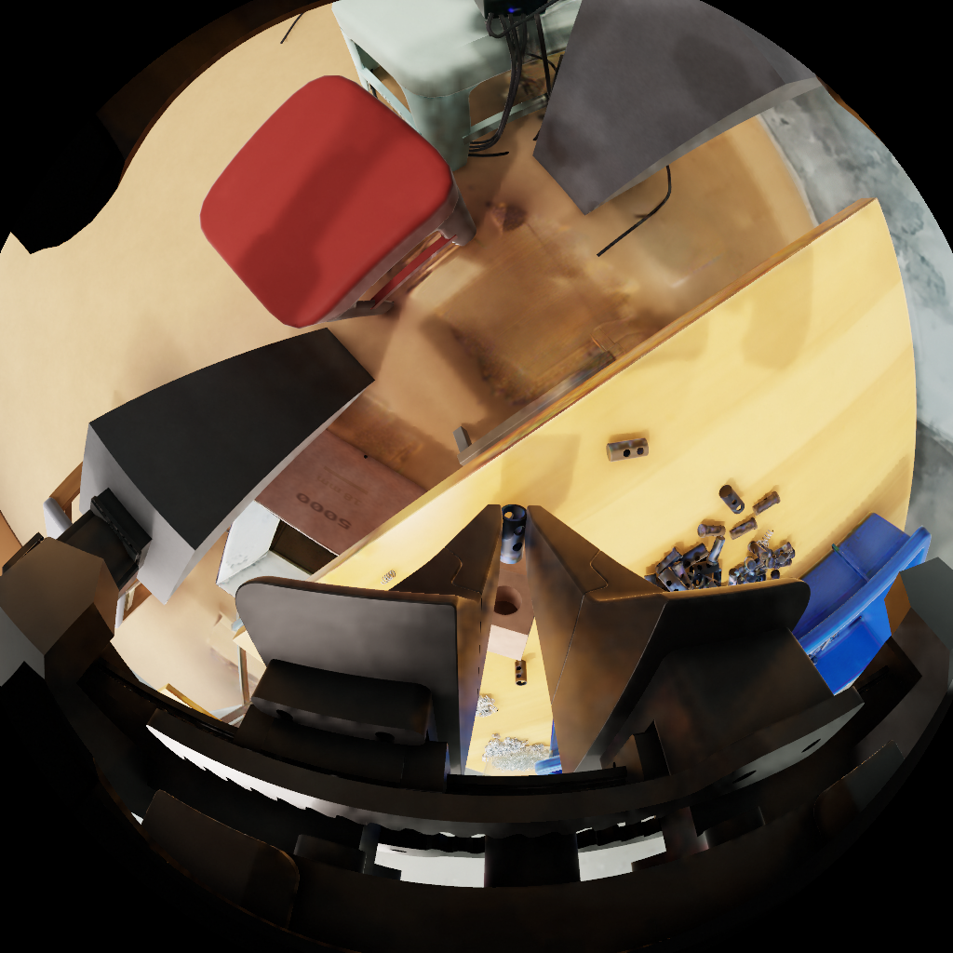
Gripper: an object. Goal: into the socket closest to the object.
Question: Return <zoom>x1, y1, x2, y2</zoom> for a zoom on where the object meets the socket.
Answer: <zoom>420, 500, 610, 690</zoom>
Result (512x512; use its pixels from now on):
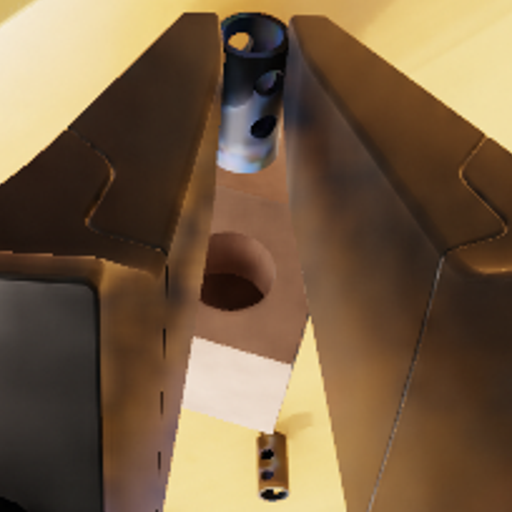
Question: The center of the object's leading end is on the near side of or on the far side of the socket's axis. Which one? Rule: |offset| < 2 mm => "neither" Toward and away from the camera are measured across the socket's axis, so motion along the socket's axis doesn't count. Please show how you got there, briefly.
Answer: Leading end at [243, 150], socket at [229, 270]
Gap along the axis ≈ 13.9 mm
Pushed straight in, it lands at [235, 213]
Its miss has a component of 57.3 px to the far side
Scale that way ≈ 6.44 px/mm
Offset = 57.3 / 6.44 = 8.9 mm
=> far side
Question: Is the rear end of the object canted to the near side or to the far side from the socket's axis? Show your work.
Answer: If it were straight, the object would be seen about 37° from end-on
It's seen about 46° from end-on
Its rear end leans 46 - 37 = 9° to the far side, so its leading end points to the near side
=> far side
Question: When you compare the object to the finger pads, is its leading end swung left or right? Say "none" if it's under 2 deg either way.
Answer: none
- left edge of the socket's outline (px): [183, 264]
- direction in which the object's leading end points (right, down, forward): [-0.01, 0.85, 0.53]
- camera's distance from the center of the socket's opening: 12.7 cm
